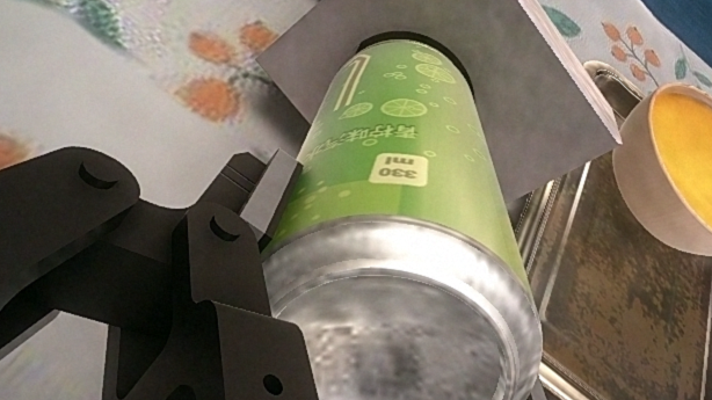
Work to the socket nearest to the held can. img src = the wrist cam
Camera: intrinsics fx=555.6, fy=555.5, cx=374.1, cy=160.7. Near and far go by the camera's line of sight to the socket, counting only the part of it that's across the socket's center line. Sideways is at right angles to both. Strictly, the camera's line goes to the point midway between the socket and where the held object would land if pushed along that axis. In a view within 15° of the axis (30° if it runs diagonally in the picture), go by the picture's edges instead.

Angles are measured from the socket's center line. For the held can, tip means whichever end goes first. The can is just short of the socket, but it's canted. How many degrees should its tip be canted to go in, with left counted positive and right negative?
-8°
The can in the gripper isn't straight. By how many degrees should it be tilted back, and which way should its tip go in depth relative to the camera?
9°, tip toward the camera
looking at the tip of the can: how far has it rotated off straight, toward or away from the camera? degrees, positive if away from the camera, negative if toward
+9°
